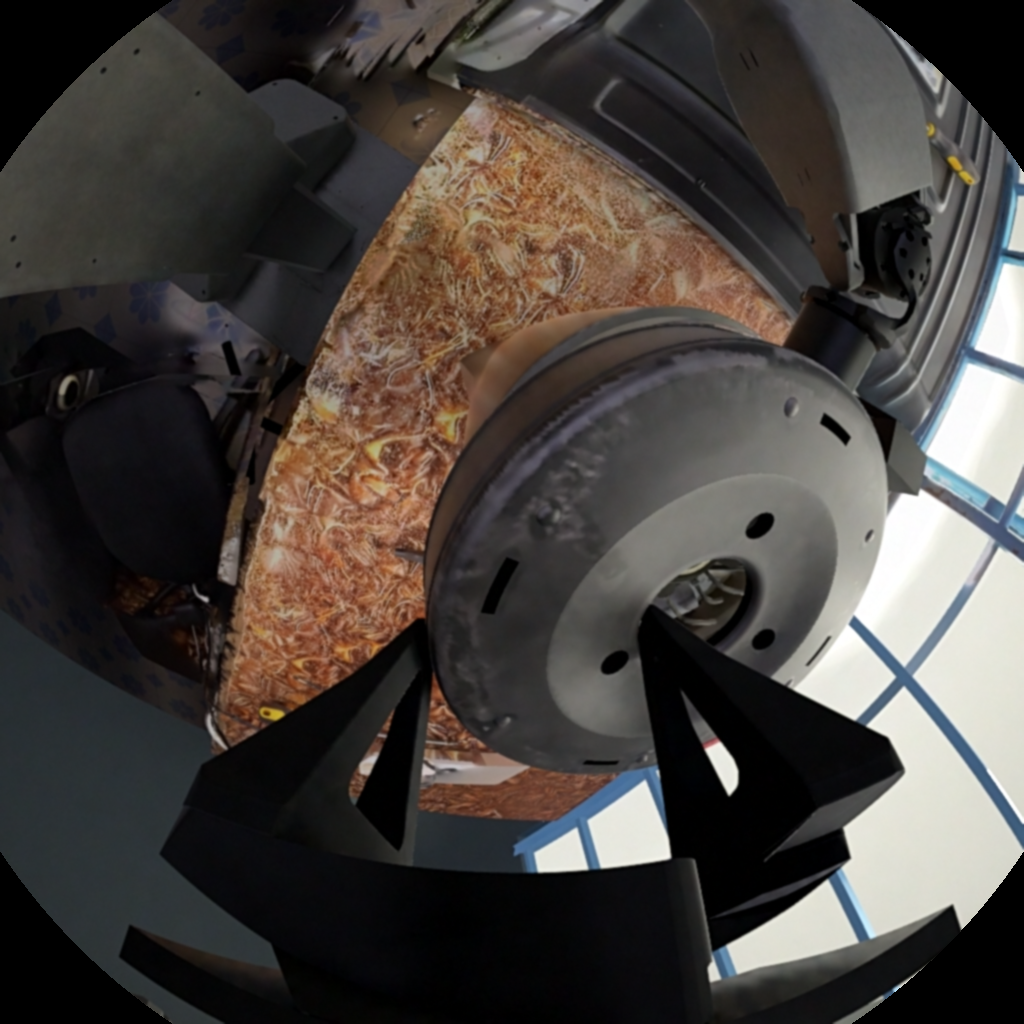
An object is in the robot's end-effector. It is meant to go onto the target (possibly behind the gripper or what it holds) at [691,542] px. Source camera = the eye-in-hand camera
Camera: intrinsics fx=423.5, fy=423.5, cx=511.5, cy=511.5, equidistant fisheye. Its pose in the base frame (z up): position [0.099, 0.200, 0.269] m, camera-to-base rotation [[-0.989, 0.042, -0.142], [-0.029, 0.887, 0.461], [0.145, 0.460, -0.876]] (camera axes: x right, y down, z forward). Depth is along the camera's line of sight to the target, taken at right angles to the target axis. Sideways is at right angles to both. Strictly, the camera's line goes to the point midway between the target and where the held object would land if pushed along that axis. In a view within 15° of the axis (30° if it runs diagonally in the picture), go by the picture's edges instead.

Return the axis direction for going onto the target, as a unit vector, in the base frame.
[0.00, 0.00, -1.00]

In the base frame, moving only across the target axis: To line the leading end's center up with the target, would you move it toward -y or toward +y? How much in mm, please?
-y, 6.5 mm

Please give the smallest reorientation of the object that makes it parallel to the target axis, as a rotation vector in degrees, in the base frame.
[-1, -1, 0]

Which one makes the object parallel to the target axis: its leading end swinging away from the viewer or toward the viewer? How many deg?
Toward, 1 degree

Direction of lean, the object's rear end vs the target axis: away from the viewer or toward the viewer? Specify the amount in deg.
Toward, 1 degree
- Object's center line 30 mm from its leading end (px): (712, 634)
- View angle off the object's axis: 45 degrees
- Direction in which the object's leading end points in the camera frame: [-0.13, -0.44, 0.89]
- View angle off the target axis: 45 degrees
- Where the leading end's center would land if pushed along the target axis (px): (659, 561)
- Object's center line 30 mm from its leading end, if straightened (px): (713, 635)
